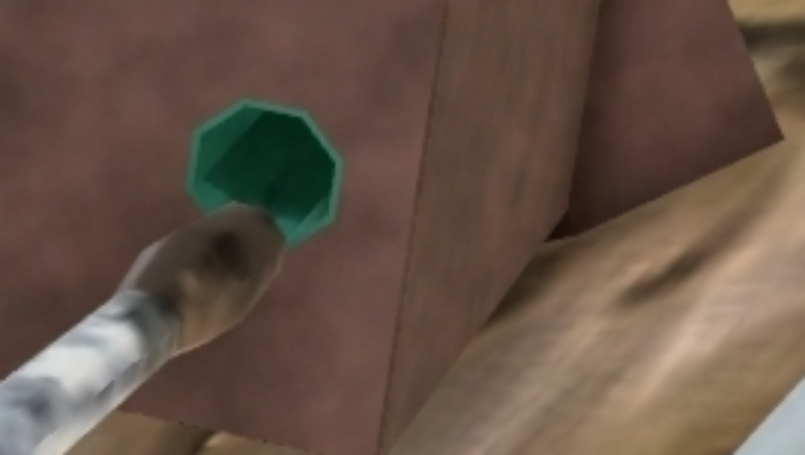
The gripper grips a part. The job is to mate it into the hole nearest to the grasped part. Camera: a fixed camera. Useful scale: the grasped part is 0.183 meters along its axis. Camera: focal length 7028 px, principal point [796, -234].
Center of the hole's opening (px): [264, 175]
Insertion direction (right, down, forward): [0.17, -0.22, 0.96]
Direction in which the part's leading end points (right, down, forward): [0.22, -0.17, 0.96]
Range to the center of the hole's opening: 34.9 cm
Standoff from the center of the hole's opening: 9.9 mm
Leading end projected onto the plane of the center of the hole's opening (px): [293, 187]

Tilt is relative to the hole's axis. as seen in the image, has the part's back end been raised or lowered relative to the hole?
it's been raised.

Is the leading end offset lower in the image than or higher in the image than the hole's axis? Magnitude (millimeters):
0.5 mm lower

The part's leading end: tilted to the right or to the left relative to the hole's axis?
Right

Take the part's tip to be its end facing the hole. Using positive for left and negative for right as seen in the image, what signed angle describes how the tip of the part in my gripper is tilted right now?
-3°
